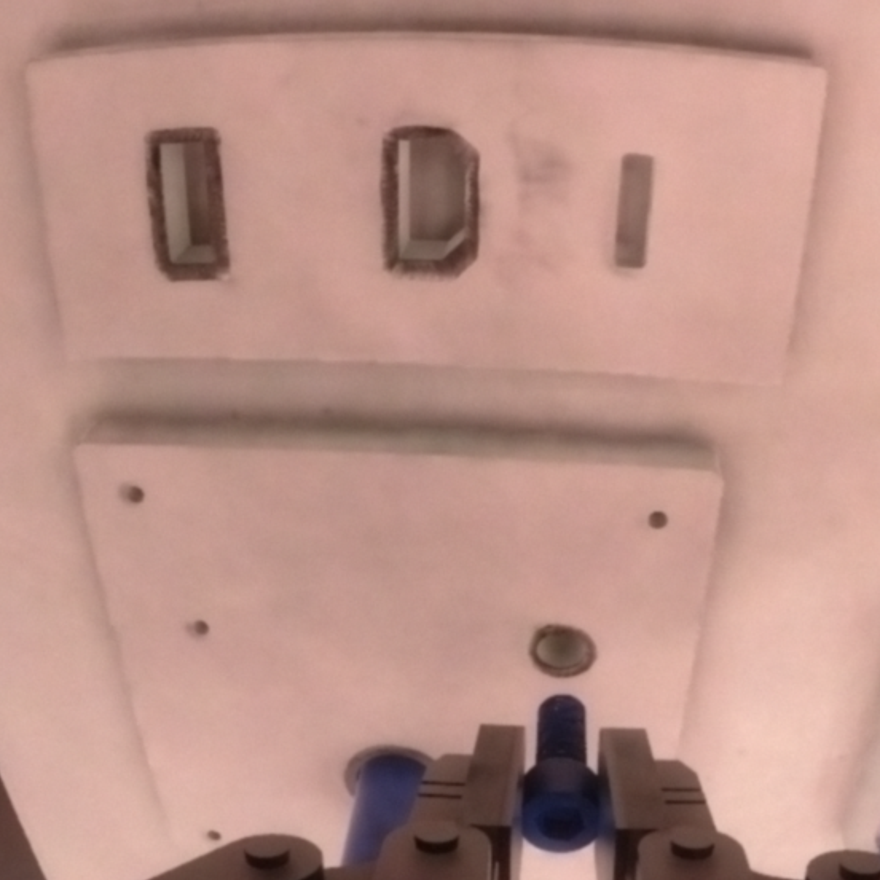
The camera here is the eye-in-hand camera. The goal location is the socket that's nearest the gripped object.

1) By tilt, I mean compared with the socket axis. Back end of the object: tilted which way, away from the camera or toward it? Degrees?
Toward the camera, 7°
